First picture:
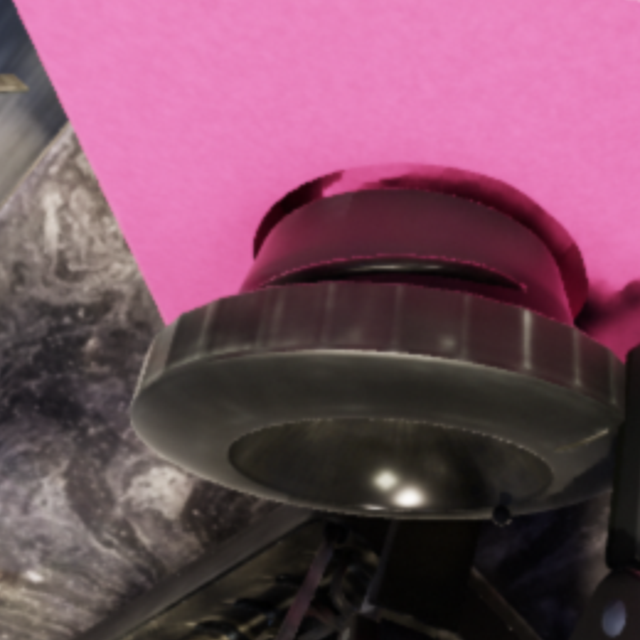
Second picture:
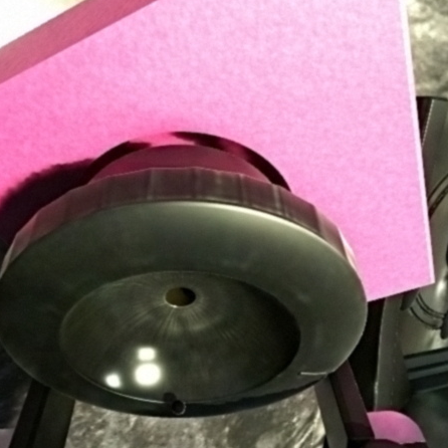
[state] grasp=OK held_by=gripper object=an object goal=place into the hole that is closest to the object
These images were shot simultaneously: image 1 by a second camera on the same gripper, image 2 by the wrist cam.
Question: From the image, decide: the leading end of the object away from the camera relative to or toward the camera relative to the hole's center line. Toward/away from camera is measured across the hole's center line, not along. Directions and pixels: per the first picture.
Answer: Toward
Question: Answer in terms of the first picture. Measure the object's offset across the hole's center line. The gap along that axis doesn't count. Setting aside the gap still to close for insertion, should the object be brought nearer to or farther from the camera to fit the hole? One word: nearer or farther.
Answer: farther
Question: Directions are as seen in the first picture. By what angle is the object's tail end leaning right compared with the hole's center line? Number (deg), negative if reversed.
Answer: 0.3
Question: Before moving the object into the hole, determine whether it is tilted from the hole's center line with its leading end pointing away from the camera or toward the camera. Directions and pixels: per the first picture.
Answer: Toward
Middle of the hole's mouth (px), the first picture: [423, 286]
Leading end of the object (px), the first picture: [412, 285]
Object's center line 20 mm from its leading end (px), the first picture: [404, 368]
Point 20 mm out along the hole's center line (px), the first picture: [416, 365]
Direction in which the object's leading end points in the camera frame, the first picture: [0.04, -0.87, 0.50]
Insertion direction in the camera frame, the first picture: [0.04, -0.85, 0.52]
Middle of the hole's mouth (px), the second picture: [178, 236]
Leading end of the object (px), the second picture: [180, 232]
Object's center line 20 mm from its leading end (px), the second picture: [180, 282]
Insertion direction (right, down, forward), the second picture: [-0.03, -0.73, 0.68]
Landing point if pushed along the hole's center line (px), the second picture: [179, 229]
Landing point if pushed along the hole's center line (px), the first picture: [413, 280]
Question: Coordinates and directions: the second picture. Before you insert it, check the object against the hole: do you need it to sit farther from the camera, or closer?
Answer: Farther
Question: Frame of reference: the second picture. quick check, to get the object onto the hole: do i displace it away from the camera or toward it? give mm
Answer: away from the camera, 3.0 mm
